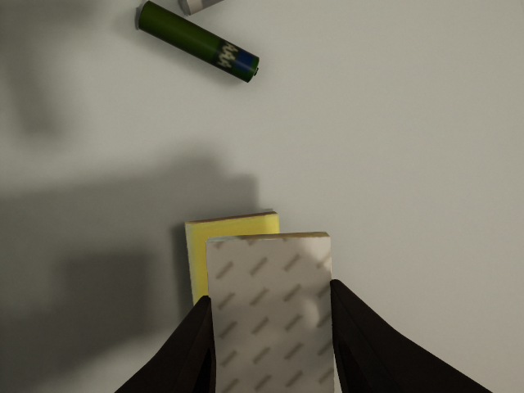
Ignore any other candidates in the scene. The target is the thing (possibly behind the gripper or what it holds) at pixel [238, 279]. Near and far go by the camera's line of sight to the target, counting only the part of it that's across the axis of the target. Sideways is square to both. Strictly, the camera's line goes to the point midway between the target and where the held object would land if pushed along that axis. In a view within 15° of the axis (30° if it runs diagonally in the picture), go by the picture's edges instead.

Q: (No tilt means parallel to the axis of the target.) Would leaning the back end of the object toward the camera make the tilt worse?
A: Yes

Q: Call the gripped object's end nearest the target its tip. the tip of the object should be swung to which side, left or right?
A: left

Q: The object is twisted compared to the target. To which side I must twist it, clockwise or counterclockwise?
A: Counterclockwise

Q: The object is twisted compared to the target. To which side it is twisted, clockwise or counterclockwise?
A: Clockwise

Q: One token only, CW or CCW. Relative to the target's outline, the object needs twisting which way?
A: CCW

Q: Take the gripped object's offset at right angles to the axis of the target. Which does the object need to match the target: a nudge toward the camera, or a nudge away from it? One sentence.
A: It needs a nudge away from the camera.

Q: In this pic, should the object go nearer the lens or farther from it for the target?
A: Farther

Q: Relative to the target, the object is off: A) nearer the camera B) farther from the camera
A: A

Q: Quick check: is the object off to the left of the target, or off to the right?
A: It's off to the right.
